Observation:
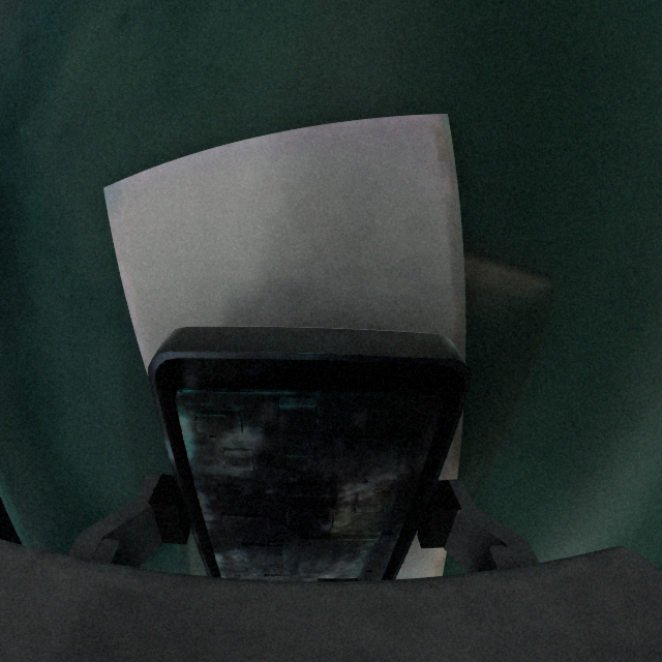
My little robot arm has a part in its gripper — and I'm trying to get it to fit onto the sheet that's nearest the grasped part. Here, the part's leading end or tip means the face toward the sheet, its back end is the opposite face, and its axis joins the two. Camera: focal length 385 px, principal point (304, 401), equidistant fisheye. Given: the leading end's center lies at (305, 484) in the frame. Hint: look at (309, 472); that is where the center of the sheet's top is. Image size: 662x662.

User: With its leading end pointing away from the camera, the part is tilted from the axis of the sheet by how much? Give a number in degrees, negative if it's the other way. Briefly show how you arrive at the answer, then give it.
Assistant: If it were straight, the part would be seen about 40° from end-on
It's seen about 49° from end-on
Its back end leans 49 - 40 = 9° away from the camera, so its leading end points towards the camera
Answer: -9

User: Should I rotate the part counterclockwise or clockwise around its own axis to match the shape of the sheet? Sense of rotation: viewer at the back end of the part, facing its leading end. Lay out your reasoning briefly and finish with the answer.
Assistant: Across its leading end, its midline runs from (199, 480) to (409, 485)
Matched to the sheet, that would run from (204, 493) to (412, 471)
So it's rolled about 11° clockwise
Answer: Counterclockwise

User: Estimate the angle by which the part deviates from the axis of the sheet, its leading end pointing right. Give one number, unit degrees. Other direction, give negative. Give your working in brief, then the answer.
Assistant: Leading end at (305, 484)
20 mm back along its center line: (304, 532)
If it were straight, that would be at (294, 525)
The difference has a component of 12.2 px right
At about 3.24 px/mm, that's 12.2 / 3.24 = 3.8 mm
Its back end leans asin(3.8 / 20) = 11° that way, so its leading end points left
Answer: -11

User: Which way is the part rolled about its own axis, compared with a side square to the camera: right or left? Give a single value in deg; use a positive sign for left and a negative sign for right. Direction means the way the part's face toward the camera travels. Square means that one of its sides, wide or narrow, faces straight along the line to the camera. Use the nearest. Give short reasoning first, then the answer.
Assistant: Across its leading end, its midline runs from (199, 480) to (409, 485)
Square to the camera, that would run from (199, 482) to (410, 483)
So it's rolled about 1° right
Answer: -1

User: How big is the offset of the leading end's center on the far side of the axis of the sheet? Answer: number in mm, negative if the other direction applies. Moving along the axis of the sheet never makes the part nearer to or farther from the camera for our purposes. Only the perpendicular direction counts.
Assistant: -7.9

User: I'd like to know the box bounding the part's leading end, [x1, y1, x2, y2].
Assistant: [168, 324, 452, 567]

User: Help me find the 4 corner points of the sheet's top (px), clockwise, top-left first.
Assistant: (102, 184), (448, 113), (435, 630), (243, 623)

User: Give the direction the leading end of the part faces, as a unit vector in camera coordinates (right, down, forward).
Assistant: [0.01, -0.60, 0.80]

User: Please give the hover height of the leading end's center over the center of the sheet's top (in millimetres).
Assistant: 17.3 mm

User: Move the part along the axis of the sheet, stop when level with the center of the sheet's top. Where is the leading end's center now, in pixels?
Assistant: (312, 456)
